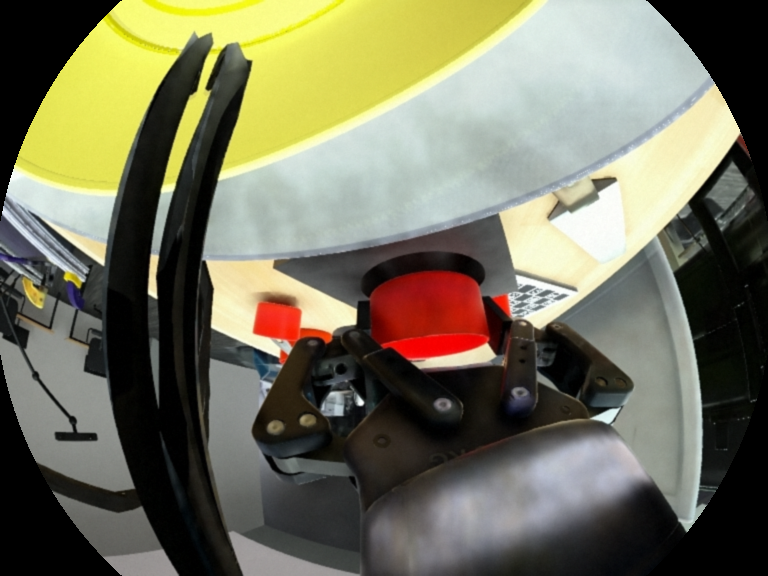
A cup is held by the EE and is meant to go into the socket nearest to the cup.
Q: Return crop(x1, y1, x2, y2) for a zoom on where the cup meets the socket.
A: crop(270, 190, 490, 410)
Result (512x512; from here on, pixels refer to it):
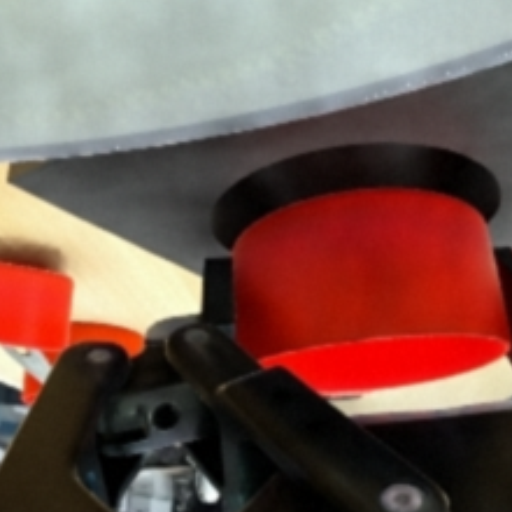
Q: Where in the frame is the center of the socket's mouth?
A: [357, 221]
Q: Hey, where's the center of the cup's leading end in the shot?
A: [358, 243]
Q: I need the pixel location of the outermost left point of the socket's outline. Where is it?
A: [214, 236]
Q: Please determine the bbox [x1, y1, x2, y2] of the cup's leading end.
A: [233, 183, 482, 284]
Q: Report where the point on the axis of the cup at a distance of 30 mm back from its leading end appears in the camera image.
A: [370, 349]
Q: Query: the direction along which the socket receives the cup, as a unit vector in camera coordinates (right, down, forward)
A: [-0.04, -0.91, 0.42]
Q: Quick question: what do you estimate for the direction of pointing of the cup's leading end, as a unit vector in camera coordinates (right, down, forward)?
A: [-0.05, -0.91, 0.41]
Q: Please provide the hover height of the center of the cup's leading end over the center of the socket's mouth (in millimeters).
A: 2.2 mm
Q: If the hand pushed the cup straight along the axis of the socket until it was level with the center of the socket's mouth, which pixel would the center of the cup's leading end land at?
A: [358, 235]
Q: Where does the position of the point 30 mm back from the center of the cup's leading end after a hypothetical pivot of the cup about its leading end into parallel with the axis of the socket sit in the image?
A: [369, 349]
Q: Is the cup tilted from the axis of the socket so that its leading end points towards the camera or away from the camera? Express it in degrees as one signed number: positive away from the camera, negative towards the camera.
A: -1
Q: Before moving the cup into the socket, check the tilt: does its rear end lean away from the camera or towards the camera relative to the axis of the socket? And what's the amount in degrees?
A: away, 1°
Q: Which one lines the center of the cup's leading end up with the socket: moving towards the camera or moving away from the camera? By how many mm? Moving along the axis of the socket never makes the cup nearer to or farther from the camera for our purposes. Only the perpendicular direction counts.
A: towards, 9.7 mm
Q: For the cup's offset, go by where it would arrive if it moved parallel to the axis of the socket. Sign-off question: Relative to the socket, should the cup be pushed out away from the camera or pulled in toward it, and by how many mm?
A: In toward the camera, 9.7 mm
